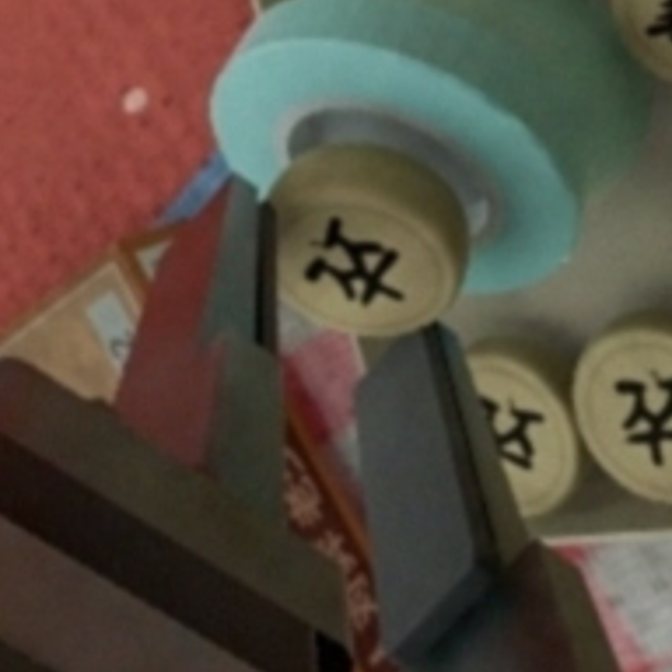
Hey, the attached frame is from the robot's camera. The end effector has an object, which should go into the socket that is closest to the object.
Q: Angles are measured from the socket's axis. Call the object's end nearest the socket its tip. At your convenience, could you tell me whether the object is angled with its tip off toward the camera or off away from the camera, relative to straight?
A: Away
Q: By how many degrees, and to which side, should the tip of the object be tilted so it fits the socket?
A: 6.5° to the right
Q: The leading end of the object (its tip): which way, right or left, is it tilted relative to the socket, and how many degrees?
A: Left, 6.5°
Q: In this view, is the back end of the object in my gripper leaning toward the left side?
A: No
